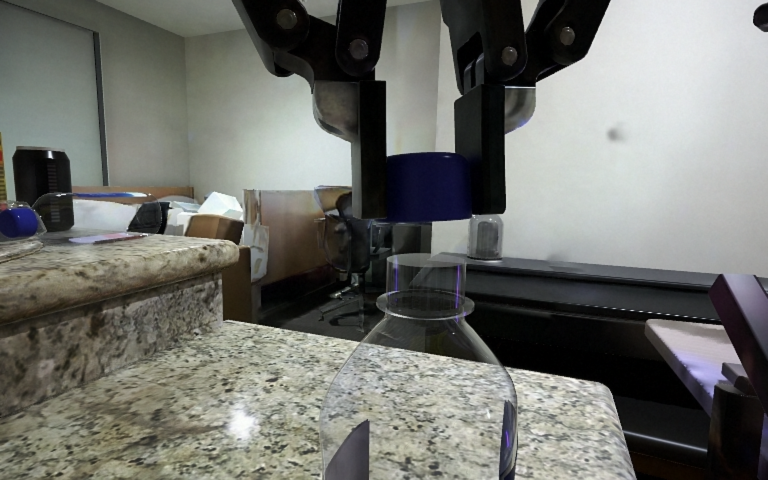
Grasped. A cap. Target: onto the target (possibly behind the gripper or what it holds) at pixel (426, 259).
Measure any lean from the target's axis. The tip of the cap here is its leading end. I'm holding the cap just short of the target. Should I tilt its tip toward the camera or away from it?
Away from the camera.

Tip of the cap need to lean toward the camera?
No

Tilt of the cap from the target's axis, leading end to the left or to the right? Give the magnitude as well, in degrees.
Right, 4°

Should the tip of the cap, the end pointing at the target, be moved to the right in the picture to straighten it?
No

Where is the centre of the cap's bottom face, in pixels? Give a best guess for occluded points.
(422, 220)

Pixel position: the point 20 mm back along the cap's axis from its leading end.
(420, 156)

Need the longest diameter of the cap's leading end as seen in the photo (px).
98 px

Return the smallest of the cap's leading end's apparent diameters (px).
4 px

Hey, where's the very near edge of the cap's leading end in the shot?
(421, 222)

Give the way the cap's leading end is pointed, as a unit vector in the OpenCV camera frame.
[0.04, 1.00, 0.08]

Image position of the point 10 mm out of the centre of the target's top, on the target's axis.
(427, 228)

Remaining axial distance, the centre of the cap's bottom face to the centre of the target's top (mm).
12.6 mm

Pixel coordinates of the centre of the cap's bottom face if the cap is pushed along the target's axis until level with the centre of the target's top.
(421, 258)
